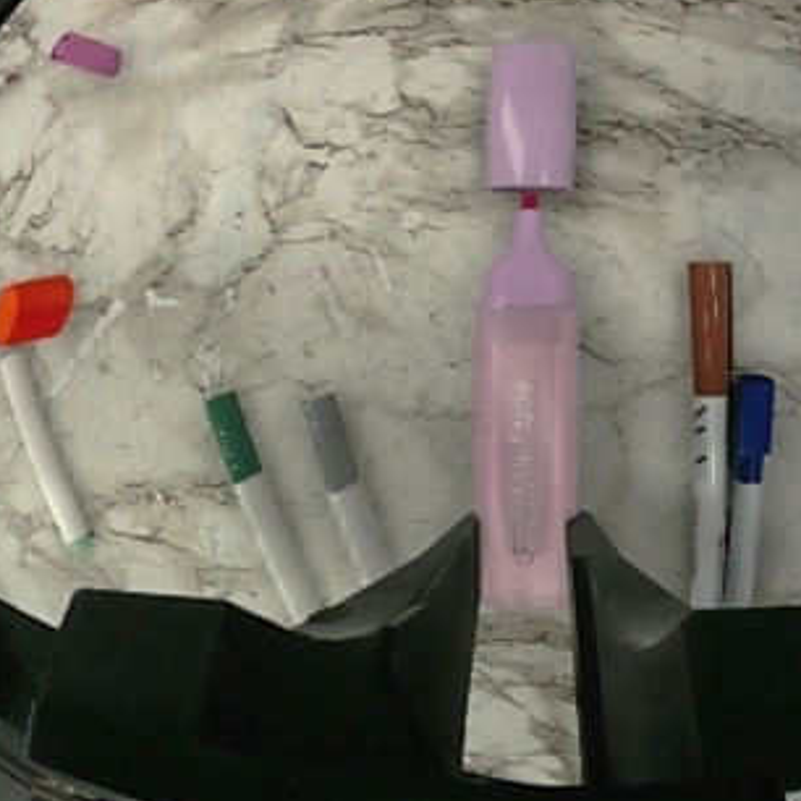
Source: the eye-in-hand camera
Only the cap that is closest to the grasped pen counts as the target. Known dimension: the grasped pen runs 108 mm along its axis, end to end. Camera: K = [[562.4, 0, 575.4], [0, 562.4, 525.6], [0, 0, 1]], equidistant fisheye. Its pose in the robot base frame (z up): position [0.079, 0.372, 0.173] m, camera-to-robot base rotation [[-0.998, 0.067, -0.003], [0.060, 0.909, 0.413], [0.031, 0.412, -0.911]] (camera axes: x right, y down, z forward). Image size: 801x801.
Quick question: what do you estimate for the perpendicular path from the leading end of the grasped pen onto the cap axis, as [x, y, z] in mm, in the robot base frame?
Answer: [0.8, -0.8, -14.0]
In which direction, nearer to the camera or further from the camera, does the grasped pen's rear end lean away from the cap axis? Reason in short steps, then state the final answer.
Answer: If it were straight, the grasped pen would be seen about 83° from end-on
It's seen about 71° from end-on
Its rear end leans 83 - 71 = 12° nearer to the camera, so its leading end points further from the camera
=> Nearer
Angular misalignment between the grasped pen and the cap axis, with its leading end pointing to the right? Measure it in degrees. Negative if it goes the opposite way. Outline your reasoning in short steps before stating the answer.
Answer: Leading end at [530, 192]
50 mm back along its center line: [526, 384]
If it were straight, that would be at [527, 379]
The difference has a component of 0.9 px to the left
At about 3.87 px/mm, that's 0.9 / 3.87 = 0.2 mm
Its rear end leans asin(0.2 / 50) = 0° that way
=> 0
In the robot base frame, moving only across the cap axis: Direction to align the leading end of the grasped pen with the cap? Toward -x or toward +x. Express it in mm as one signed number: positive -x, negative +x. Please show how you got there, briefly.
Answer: Move to the right ≈ -0.1 mm, along [-1.00, 0.09, -0.05]
Move further from the camera ≈ 14.1 mm, along [0.05, -0.06, -1.00]
x: -0.1 × -1.0 + 14.1 × 0.05 = 0.8 mm
=> -0.8
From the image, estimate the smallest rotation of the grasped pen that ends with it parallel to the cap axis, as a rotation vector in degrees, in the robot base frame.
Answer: [-12, 1, 0]
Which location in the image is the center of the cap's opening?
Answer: [529, 189]
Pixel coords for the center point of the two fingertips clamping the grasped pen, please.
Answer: [525, 507]
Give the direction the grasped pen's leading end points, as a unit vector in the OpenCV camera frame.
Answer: [0.02, -0.97, -0.26]
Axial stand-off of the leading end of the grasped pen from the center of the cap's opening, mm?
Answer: 2.5 mm
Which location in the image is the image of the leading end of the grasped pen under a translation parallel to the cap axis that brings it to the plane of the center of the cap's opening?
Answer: [530, 183]
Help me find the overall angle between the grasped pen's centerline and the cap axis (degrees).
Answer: 13
